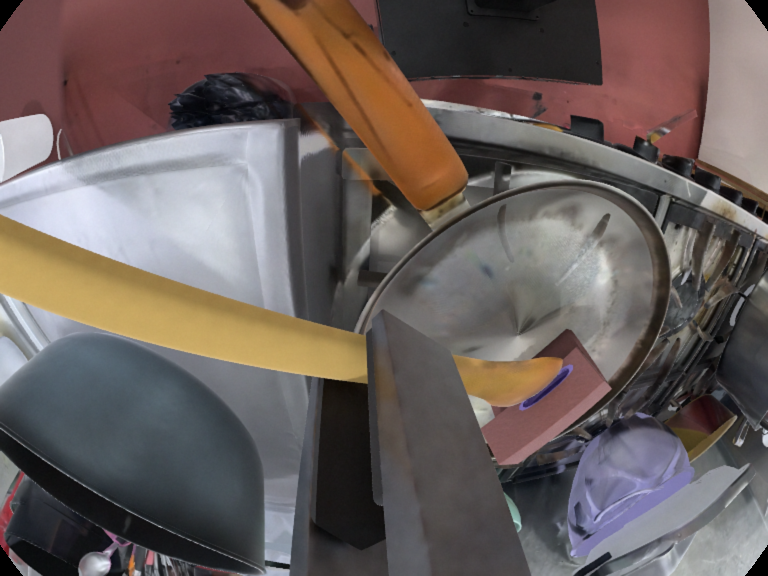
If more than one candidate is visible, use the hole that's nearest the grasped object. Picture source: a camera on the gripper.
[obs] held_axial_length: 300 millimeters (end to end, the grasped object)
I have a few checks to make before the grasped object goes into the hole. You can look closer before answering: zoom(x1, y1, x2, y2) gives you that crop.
zoom(440, 270, 650, 480)
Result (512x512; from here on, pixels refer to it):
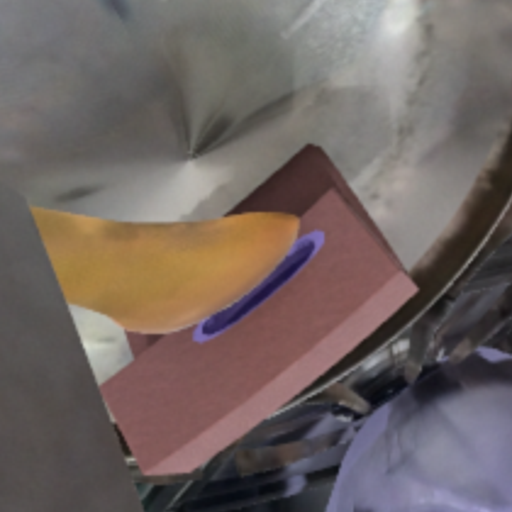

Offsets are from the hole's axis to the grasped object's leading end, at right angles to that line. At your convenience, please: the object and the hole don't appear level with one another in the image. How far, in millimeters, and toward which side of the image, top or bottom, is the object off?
Toward the top, 1.8 mm

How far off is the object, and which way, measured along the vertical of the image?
1.8 mm toward the top

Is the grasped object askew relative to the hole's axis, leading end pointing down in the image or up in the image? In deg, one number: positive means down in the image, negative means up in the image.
-6

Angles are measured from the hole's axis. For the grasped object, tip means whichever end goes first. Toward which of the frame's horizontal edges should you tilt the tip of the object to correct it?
Toward the bottom edge

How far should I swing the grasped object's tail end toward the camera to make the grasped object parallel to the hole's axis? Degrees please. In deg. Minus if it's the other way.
-8

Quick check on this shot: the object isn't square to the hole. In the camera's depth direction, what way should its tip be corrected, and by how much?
Toward the camera, 8°

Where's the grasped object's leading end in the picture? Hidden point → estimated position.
(256, 280)

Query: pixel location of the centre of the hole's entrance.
(258, 287)

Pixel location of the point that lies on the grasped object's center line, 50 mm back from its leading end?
(200, 274)

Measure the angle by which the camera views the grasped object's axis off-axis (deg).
15 degrees

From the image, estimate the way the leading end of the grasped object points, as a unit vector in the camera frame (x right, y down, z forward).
[0.69, 0.29, 0.67]

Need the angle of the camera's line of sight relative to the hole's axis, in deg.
22 degrees

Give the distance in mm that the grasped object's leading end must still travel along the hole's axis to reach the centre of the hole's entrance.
3.2 mm

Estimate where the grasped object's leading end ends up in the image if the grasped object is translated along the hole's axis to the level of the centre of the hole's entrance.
(260, 282)
